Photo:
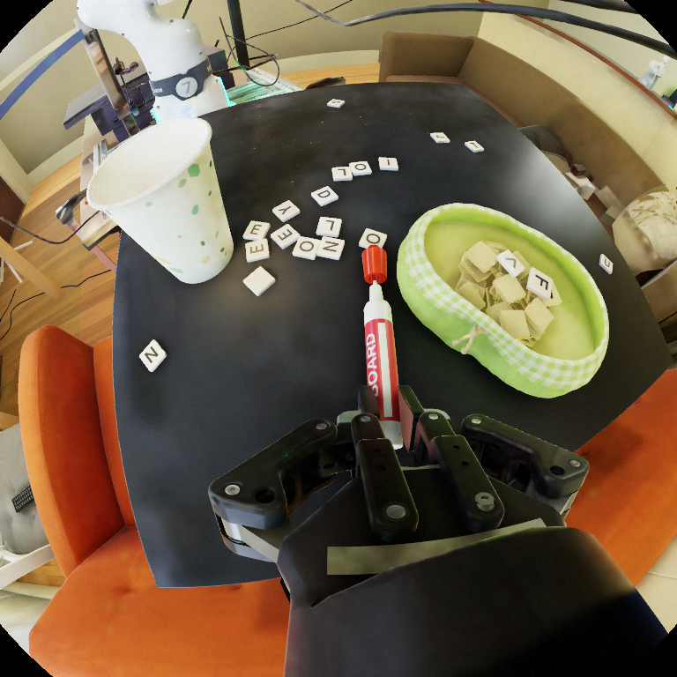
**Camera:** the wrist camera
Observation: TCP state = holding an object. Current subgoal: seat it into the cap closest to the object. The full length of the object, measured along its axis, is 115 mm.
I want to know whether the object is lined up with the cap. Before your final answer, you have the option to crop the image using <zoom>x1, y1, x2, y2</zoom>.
<zoom>330, 240, 430, 340</zoom>
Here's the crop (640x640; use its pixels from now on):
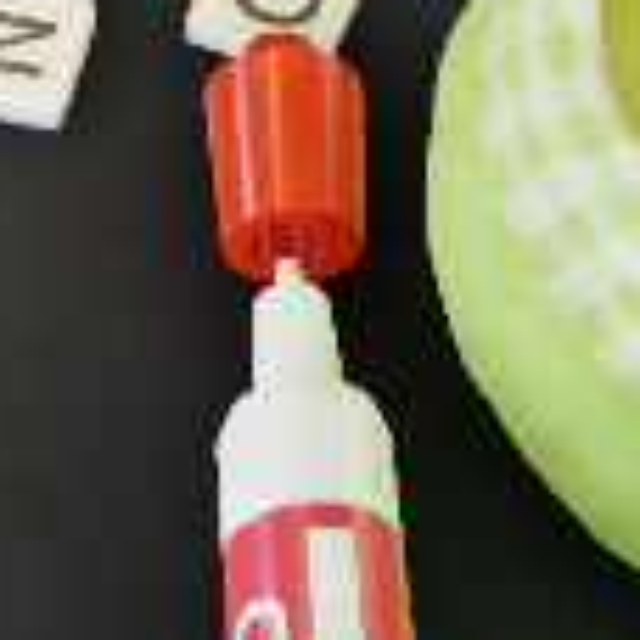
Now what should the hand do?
Tilt the object's tail end 10 degrees away from the camera, pivoting on its leading end. Shift the object 0.8 mm right and 4.5 mm away from the camera. Then guide it straight in.
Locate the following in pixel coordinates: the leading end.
(287, 262)
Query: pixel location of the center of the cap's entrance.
(293, 247)
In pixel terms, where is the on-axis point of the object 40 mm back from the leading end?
(314, 567)
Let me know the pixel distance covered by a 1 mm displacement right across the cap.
8.7
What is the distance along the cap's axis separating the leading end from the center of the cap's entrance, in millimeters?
4.6 mm
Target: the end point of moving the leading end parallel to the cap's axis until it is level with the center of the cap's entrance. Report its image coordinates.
(285, 227)
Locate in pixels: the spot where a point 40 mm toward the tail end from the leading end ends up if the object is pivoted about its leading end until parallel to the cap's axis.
(305, 597)
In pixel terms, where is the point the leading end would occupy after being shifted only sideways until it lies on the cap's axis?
(295, 282)
